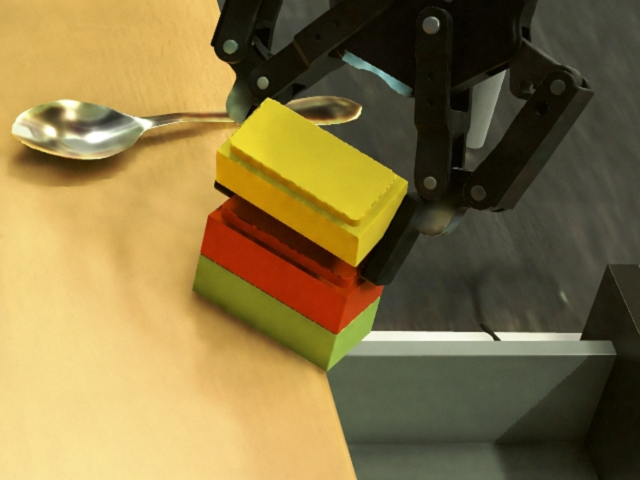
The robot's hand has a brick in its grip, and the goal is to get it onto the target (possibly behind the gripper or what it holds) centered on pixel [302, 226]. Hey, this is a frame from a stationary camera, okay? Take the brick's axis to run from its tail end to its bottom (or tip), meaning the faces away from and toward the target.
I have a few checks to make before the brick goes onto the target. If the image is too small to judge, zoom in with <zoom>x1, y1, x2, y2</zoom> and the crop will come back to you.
<zoom>150, 90, 460, 400</zoom>
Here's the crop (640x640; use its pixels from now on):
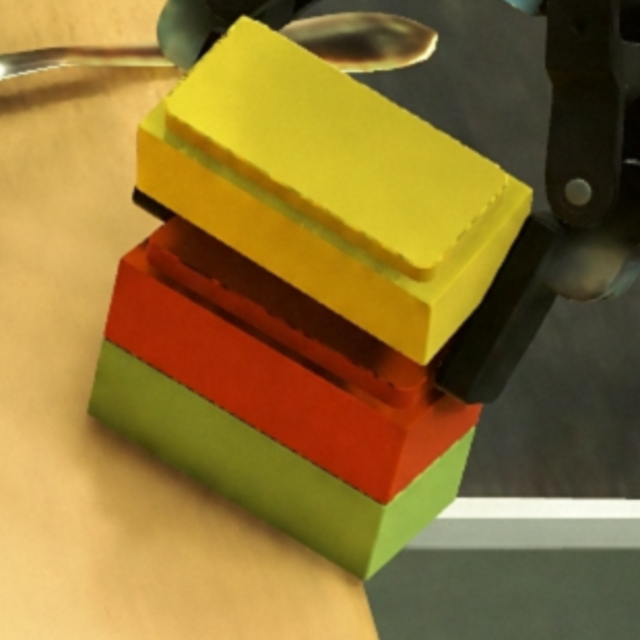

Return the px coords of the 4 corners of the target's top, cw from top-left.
[141, 238], [225, 174], [487, 326], [407, 395]

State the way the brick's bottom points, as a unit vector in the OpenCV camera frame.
[-0.05, 0.57, 0.82]

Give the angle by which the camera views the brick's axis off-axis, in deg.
36°

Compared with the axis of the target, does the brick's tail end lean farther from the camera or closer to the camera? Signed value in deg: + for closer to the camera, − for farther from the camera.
17

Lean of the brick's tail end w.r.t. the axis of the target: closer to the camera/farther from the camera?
closer

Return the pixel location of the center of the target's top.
[314, 282]

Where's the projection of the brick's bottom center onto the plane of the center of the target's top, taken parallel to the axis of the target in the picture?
[314, 282]

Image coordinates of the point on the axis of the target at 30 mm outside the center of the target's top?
[346, 154]

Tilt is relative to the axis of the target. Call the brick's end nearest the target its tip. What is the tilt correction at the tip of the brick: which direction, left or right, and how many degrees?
Left, 6°

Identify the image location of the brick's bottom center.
[330, 220]

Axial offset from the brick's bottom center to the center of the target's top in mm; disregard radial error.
15 mm
